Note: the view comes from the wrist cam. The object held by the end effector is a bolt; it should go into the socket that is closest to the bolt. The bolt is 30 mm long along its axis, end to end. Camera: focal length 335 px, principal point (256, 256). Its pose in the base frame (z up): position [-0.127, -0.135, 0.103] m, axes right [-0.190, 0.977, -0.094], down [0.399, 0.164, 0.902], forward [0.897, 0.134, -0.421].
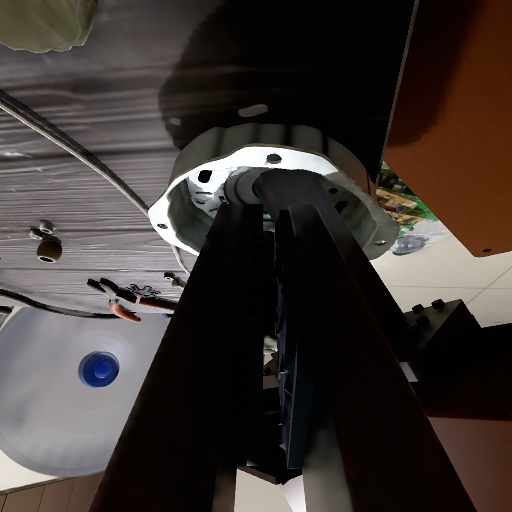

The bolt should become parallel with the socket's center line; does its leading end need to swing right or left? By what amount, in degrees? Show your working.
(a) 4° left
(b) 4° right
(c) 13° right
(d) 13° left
Leading end at (266, 233)
30 mm back along its center line: (266, 350)
If it were straight, that would be at (255, 351)
The difference has a component of 10.5 px right
At about 4.57 px/mm, that's 10.5 / 4.57 = 2.3 mm
Its rear end leans asin(2.3 / 30) = 4° that way, so its leading end points left
So: b

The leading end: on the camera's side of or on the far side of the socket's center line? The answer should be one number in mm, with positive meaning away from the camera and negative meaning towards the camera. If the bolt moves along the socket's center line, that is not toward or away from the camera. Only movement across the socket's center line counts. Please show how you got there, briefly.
Leading end at (266, 233), socket at (274, 159)
Gap along the axis ≈ 26.5 mm
Pushed straight in, it lands at (273, 154)
Its miss has a component of 4.5 px towards the camera
Scale that way ≈ 2.35 px/mm
Offset = 4.5 / 2.35 = 1.9 mm
So: -1.9

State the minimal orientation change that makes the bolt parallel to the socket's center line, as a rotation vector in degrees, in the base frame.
[4, 5, 0]

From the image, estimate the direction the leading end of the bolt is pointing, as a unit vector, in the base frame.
[0.09, -0.06, -0.99]

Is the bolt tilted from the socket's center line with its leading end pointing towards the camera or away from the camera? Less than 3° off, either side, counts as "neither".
away

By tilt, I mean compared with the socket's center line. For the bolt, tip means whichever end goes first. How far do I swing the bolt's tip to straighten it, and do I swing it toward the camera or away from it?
4°, toward the camera

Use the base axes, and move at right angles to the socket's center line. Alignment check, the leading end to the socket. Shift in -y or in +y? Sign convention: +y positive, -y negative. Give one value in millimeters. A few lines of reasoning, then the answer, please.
Move right ≈ 0.2 mm, along [-0.18, 0.98, 0.00]
Move away from the camera ≈ 1.9 mm, along [0.98, 0.18, 0.00]
y: 0.2 × 0.98 + 1.9 × 0.18 = 0.5 mm
So: +0.5

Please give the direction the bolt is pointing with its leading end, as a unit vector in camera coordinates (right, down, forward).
[0.02, -0.87, 0.49]
